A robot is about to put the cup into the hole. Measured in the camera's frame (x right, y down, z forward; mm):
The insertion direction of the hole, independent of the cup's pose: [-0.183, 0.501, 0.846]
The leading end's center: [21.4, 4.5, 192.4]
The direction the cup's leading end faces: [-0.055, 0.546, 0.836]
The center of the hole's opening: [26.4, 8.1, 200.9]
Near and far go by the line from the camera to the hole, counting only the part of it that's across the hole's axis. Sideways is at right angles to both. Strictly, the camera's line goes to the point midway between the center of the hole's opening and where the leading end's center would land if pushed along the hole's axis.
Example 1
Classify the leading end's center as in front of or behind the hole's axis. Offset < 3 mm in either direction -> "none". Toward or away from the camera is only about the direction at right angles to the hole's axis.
in front
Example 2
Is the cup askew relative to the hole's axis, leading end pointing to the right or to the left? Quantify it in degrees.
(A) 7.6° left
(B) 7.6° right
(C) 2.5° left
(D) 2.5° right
B
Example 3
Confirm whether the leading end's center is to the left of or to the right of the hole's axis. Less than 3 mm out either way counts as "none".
left
